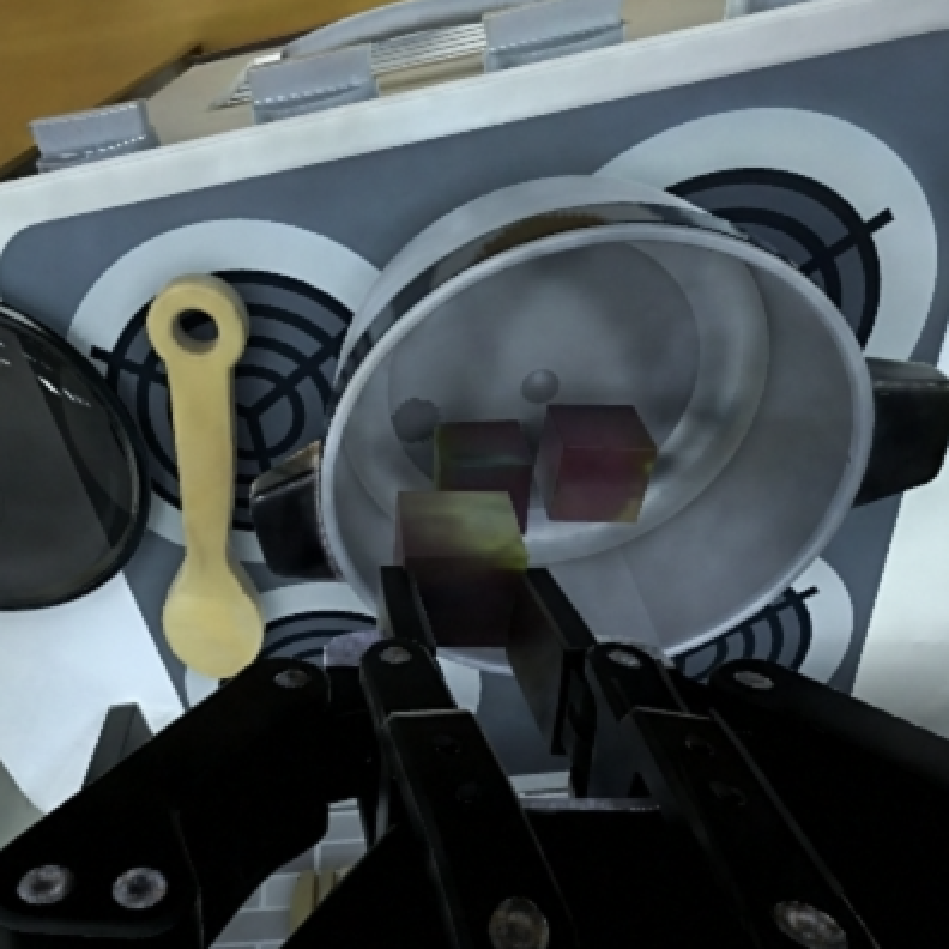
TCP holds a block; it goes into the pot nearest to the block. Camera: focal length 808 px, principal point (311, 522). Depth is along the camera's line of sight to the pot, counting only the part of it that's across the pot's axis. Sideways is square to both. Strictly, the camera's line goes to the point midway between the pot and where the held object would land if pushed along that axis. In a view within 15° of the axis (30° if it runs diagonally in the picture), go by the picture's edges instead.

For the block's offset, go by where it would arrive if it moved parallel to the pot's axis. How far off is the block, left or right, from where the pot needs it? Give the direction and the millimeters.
32.3 mm left

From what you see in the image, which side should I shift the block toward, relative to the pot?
The right

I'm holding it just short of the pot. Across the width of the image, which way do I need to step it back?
To the right.
